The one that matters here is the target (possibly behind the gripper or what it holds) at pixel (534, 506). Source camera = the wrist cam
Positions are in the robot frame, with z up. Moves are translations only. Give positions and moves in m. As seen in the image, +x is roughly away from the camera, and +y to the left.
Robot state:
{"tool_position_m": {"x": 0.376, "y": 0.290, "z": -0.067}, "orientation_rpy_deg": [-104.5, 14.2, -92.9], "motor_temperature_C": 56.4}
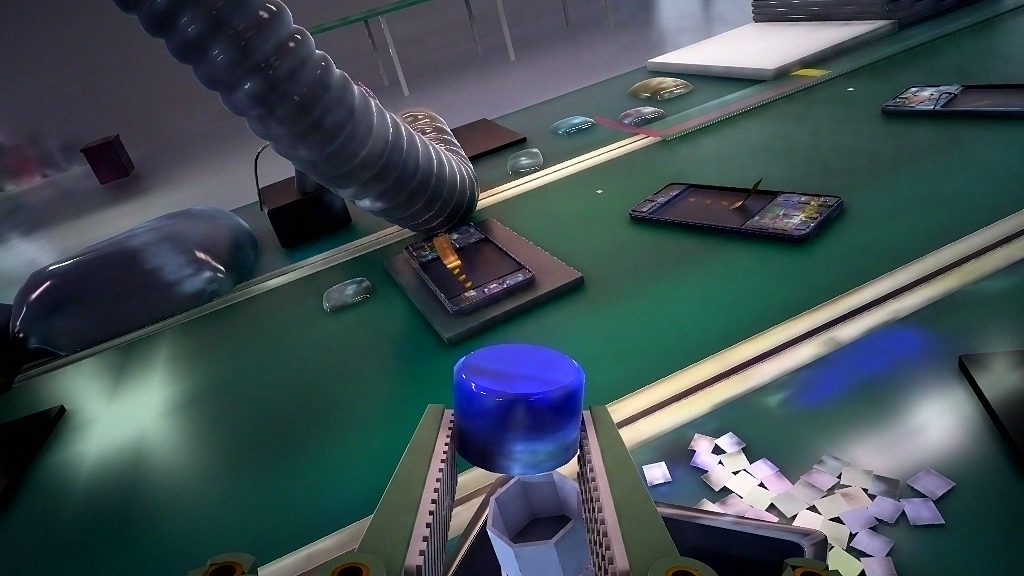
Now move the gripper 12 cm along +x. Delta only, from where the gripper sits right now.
{"x": 0.120, "y": 0.000, "z": 0.000}

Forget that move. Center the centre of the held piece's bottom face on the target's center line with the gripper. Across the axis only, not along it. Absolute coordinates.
{"x": 0.372, "y": 0.290, "z": -0.067}
